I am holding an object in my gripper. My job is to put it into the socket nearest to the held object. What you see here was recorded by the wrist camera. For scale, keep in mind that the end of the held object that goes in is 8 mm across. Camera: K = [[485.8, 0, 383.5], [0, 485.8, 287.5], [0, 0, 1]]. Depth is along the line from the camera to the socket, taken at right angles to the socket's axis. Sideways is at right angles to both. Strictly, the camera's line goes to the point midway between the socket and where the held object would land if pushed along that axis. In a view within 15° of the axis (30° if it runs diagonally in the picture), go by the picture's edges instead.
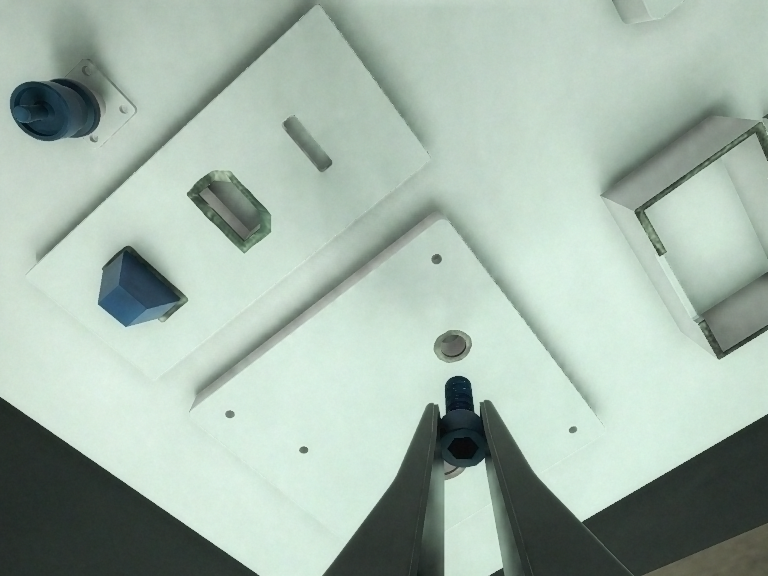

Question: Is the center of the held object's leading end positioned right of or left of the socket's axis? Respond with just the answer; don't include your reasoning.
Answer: Left

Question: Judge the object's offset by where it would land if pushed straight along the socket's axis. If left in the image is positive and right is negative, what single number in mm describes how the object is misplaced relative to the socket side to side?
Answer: +3 mm

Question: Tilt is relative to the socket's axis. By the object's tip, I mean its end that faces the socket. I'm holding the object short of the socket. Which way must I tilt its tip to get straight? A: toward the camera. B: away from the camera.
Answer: A

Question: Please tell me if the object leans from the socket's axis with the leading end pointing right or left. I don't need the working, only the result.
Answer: Right

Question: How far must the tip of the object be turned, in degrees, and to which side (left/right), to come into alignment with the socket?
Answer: 9 degrees, left

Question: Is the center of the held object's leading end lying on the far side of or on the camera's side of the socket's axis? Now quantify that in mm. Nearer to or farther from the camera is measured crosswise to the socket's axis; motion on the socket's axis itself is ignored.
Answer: Far side, 1 mm
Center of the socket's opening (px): (453, 346)
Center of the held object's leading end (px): (458, 386)
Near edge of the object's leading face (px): (453, 375)
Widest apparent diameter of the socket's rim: 26 px
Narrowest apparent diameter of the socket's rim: 22 px
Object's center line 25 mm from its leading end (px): (462, 440)
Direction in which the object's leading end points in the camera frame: [0.10, -0.37, 0.93]
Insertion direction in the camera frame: [-0.08, -0.40, 0.91]
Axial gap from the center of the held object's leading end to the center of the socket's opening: 20 mm
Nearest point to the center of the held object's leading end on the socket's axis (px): (467, 379)
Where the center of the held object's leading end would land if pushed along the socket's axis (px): (445, 352)
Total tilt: 10°
